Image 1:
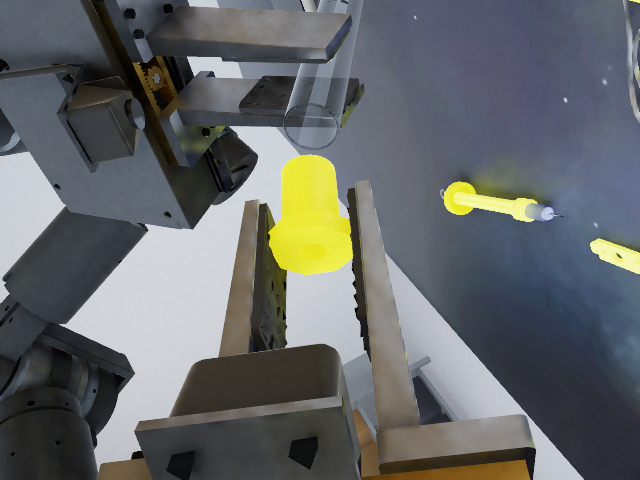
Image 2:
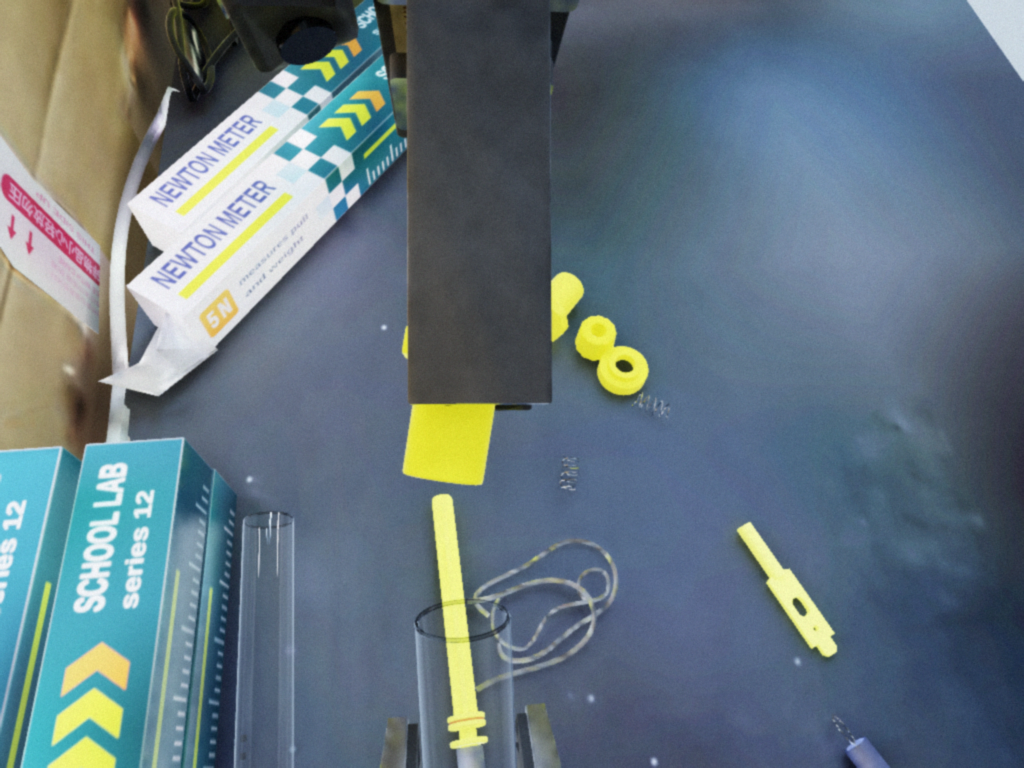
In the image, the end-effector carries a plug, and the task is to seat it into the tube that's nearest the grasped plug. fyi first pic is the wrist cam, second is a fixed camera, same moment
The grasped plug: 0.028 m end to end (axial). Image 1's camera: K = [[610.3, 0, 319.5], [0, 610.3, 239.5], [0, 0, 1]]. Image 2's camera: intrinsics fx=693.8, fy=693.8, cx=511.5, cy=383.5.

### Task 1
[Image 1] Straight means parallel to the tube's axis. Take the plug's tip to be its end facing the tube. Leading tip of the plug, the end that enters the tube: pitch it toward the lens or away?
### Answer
Away
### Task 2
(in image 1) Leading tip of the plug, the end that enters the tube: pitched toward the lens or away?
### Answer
Toward the lens
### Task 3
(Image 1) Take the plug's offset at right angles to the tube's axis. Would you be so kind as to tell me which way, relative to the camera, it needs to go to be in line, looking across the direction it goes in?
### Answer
Away from the camera
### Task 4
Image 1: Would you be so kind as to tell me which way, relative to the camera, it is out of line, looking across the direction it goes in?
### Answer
Toward the camera
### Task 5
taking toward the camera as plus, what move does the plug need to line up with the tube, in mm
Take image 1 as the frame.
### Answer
-3.8 mm
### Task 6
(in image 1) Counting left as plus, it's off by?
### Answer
-2.5 mm
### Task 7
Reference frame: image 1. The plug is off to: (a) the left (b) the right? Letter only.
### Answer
b
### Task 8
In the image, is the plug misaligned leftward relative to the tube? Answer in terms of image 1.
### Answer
No
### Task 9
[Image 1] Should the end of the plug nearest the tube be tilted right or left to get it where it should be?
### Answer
right
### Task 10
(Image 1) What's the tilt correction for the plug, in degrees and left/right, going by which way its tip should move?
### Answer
12.6° right
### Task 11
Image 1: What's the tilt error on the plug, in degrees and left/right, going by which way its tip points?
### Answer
12.6° left
